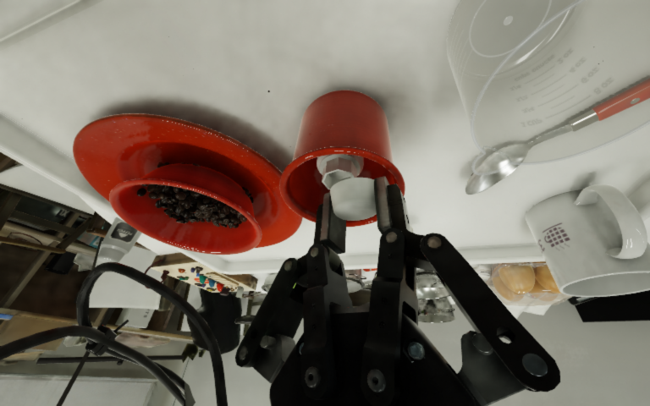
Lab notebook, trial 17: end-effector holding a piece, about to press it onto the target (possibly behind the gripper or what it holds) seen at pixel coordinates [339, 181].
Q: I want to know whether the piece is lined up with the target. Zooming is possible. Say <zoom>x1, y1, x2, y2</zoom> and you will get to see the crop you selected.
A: <zoom>280, 100, 400, 220</zoom>
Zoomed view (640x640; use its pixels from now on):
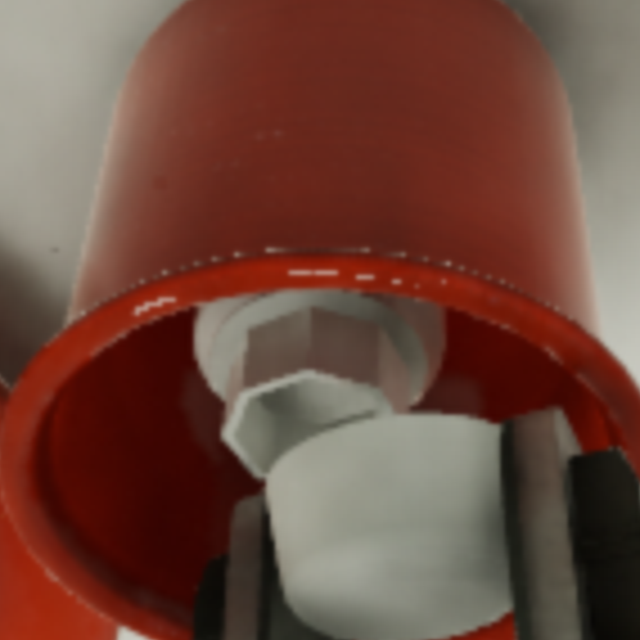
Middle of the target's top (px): [316, 435]
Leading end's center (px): [396, 479]
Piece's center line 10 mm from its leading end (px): [405, 554]
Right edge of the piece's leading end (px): [528, 469]
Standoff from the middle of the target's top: 20.9 mm
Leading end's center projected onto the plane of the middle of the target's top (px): [396, 355]

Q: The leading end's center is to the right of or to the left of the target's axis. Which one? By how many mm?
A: 10.7 mm right

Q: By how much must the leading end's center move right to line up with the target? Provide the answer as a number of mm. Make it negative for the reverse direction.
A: -10.7

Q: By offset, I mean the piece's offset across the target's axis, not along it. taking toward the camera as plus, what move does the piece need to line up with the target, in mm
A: -16.2 mm

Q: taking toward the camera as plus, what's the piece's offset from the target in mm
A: +16.2 mm

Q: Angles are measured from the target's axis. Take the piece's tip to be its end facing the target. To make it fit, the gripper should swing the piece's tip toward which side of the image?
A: Right

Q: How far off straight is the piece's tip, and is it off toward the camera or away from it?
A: 12°, toward the camera
